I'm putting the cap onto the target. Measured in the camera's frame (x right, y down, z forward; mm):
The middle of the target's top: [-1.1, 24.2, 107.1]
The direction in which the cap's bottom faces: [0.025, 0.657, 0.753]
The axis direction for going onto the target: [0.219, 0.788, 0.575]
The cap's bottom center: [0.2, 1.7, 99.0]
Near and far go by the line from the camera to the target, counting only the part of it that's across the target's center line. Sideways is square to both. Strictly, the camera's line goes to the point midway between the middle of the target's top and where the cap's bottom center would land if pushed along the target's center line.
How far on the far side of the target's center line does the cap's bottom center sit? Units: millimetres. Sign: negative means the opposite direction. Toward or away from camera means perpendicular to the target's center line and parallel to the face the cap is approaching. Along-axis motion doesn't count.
5.3
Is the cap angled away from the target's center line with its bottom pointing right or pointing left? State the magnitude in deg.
left, 8°
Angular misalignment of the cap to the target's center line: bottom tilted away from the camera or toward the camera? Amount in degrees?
away, 15°
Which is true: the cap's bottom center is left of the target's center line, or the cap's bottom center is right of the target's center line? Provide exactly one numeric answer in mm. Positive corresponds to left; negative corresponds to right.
-7.6
